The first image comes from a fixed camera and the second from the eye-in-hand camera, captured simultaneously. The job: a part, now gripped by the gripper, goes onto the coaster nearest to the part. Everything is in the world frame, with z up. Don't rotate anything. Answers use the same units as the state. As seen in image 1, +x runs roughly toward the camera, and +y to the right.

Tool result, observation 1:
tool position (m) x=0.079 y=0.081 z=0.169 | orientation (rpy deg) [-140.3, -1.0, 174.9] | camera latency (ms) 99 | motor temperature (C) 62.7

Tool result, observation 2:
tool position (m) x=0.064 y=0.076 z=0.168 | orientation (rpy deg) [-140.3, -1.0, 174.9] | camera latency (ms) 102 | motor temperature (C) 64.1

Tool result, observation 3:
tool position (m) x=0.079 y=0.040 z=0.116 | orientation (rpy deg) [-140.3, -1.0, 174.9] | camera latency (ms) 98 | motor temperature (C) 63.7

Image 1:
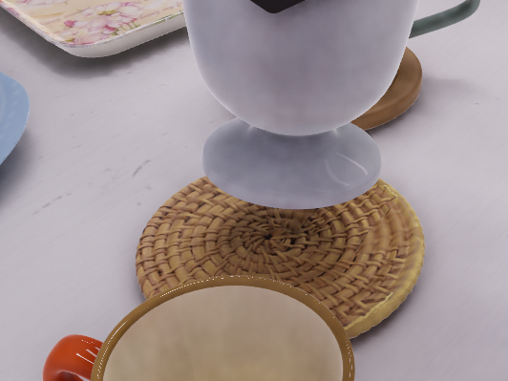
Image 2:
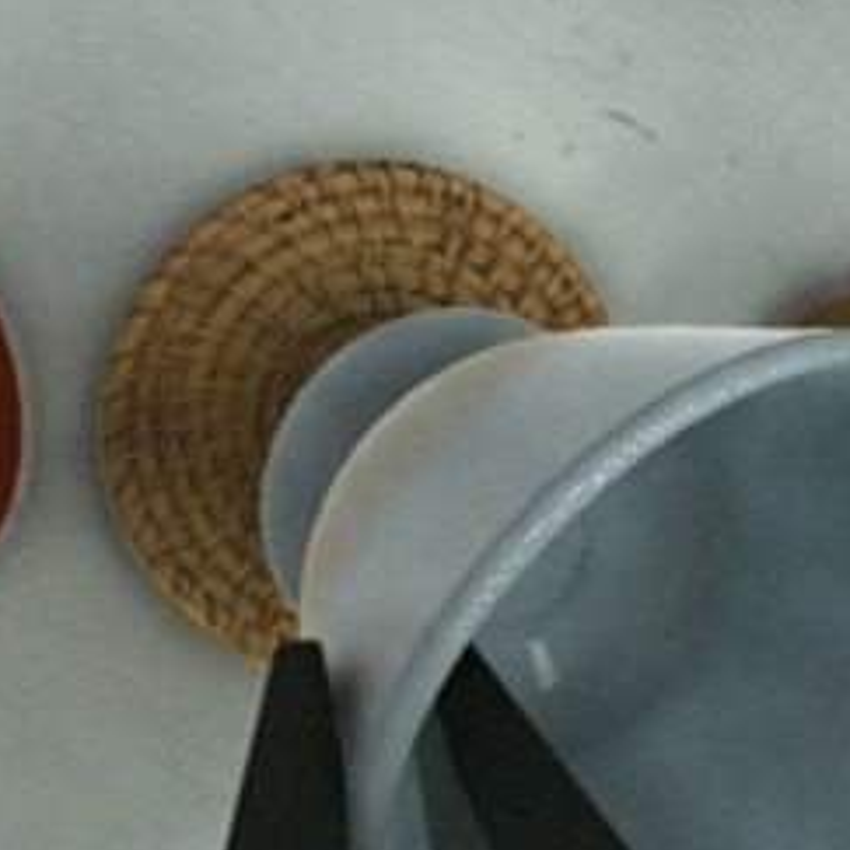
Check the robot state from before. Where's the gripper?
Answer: x=0.079 y=0.040 z=0.116
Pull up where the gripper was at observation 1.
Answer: x=0.079 y=0.081 z=0.169
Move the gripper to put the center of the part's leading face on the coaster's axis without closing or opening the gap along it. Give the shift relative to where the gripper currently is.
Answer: x=0.006 y=-0.007 z=0.000
